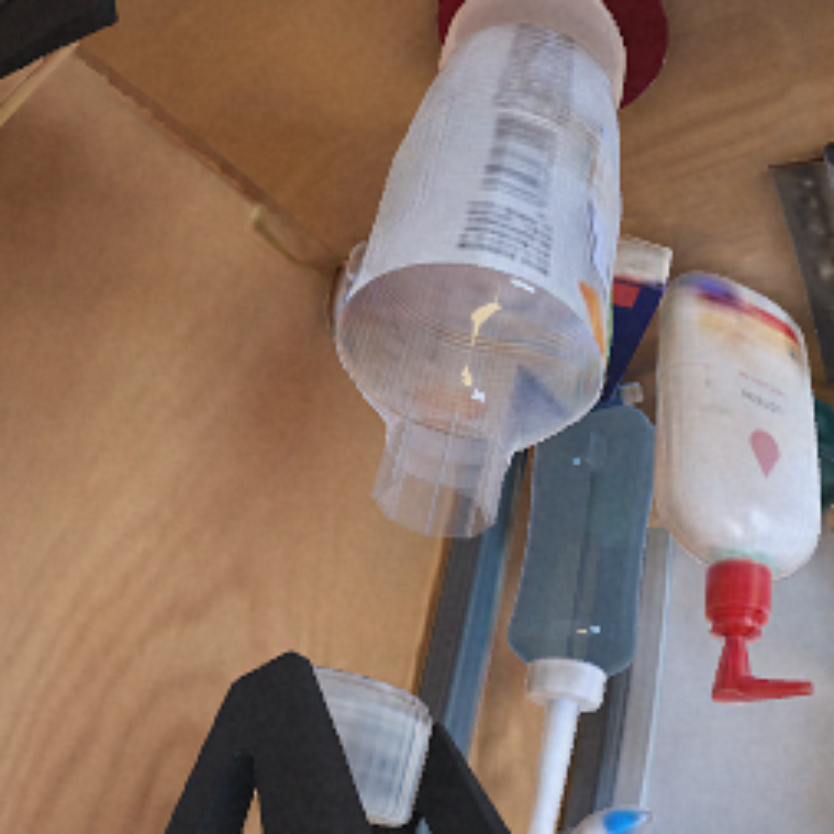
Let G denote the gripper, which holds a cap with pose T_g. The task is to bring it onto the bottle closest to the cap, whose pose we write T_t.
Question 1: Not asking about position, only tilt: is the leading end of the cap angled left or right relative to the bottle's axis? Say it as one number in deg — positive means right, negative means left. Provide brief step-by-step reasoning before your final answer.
Leading end at x=345, y=690
10 mm back along its center line: x=330, y=750
If it were straight, that would be at x=329, y=750
The difference has a component of 1.2 px right
At about 6.39 px/mm, that's 1.2 / 6.39 = 0.2 mm
Its rear end leans asin(0.2 / 10) = 1° that way, so its leading end points left
Answer: -1

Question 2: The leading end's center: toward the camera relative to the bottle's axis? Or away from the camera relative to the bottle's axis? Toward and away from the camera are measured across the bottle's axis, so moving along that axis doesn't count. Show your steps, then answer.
Leading end at x=345, y=690, bottle at x=432, y=510
Gap along the axis ≈ 39.8 mm
Pushed straight on, it lands at x=401, y=477
Its miss has a component of 23.8 px toward the camera
Scale that way ≈ 2.55 px/mm
Offset = 23.8 / 2.55 = 9.3 mm
Answer: toward
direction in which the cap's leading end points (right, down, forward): [0.22, -0.90, 0.38]
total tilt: 1°
